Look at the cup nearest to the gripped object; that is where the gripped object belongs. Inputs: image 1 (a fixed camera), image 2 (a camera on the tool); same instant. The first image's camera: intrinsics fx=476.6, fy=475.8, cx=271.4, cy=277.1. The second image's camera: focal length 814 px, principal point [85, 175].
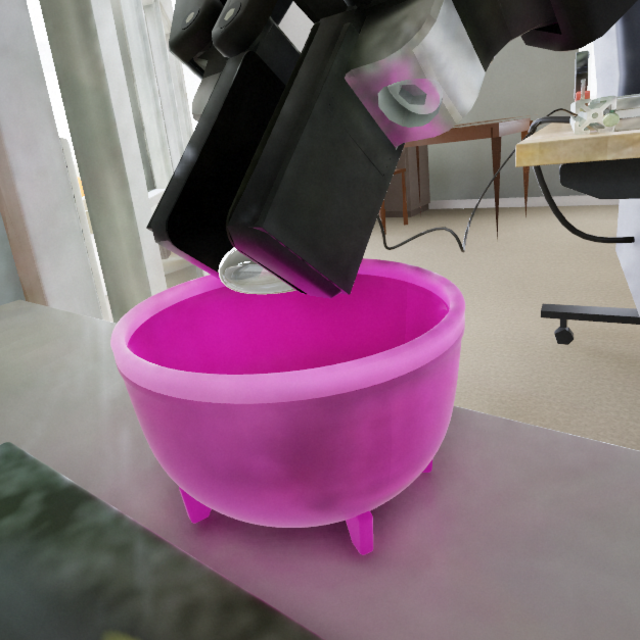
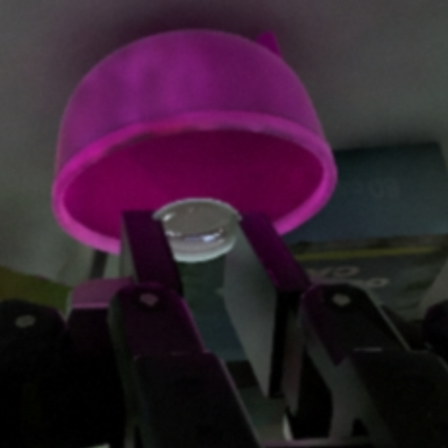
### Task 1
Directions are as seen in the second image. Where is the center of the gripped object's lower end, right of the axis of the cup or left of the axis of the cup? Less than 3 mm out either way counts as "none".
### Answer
none
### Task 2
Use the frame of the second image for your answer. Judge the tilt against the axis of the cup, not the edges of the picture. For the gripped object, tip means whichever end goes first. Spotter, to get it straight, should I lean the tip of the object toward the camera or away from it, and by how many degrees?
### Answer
Toward the camera, 3°
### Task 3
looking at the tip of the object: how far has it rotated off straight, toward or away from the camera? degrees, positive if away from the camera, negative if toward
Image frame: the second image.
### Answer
+3°
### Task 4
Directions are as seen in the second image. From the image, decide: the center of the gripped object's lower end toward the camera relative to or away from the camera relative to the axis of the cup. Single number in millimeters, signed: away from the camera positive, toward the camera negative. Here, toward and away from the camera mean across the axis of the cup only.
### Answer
0.5
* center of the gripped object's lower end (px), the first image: [277, 283]
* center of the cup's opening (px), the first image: [283, 300]
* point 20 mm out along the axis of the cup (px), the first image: [268, 185]
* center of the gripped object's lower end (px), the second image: [192, 216]
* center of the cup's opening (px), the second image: [193, 201]
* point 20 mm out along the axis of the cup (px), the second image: [203, 291]
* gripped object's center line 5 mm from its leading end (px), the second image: [195, 238]
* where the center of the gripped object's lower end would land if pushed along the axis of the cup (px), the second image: [190, 202]
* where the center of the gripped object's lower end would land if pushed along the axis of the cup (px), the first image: [279, 301]
